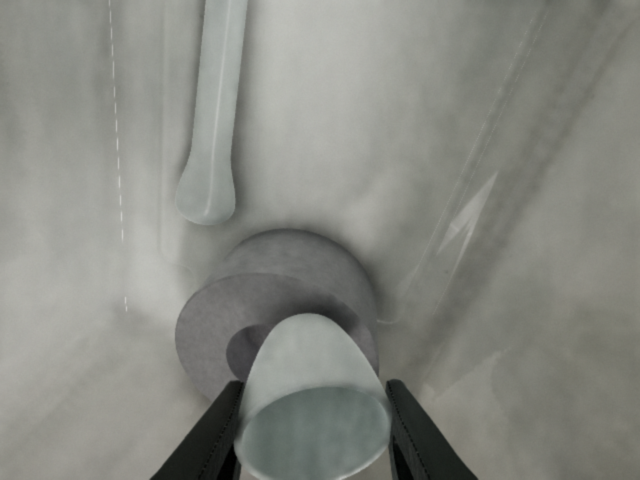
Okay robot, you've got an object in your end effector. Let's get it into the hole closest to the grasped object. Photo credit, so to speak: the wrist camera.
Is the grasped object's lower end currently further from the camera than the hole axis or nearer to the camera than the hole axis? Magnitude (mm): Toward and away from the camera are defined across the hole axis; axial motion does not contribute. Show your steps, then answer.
Leading end at (304, 341), hole at (273, 363)
Gap along the axis ≈ 4.9 mm
Pushed straight in, it lands at (306, 332)
Its miss has a component of 39.0 px nearer to the camera
Scale that way ≈ 1.81 px/mm
Offset = 39.0 / 1.81 = 21.5 mm
Answer: Nearer, 21.5 mm

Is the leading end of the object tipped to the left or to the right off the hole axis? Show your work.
Leading end at (304, 341)
30 mm back along its center line: (314, 414)
If it were straight, that would be at (286, 414)
The difference has a component of 26.2 px to the right
At about 3.42 px/mm, that's 26.2 / 3.42 = 7.7 mm
Its back end leans asin(7.7 / 30) = 15° that way, so its leading end points to the left
Answer: Left

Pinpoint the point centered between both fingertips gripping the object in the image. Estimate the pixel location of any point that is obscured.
(317, 393)

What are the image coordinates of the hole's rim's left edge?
(226, 349)

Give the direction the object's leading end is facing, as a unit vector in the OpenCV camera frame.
[-0.14, -0.42, 0.90]
